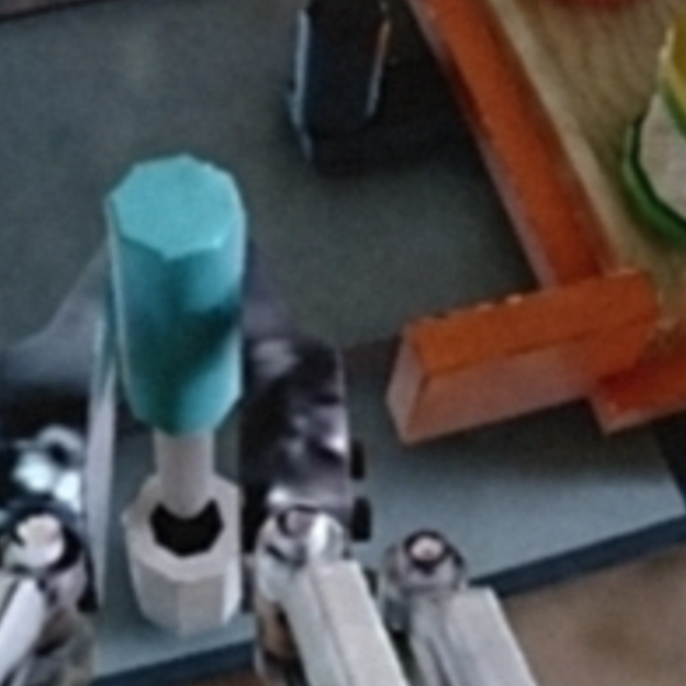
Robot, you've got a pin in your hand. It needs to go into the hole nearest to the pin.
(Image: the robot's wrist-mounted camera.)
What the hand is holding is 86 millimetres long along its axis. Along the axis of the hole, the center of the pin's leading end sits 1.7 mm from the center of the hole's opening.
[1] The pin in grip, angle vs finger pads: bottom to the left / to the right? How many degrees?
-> 1.6° left

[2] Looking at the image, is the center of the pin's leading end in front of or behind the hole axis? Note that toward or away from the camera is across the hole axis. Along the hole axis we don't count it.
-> Behind

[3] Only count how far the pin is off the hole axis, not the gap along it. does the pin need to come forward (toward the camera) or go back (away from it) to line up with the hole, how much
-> forward, 2.6 mm

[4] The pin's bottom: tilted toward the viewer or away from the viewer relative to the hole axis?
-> Toward

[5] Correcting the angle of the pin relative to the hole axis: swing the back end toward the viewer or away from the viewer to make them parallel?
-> Toward
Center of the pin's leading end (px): [185, 506]
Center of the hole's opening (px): [186, 523]
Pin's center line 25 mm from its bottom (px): [183, 438]
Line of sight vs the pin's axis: 27.5°
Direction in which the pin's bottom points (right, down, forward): [0.03, 0.58, 0.81]
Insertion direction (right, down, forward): [0.03, 0.49, 0.87]
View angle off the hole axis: 20.6°
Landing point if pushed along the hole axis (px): [185, 510]
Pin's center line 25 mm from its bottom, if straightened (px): [183, 452]
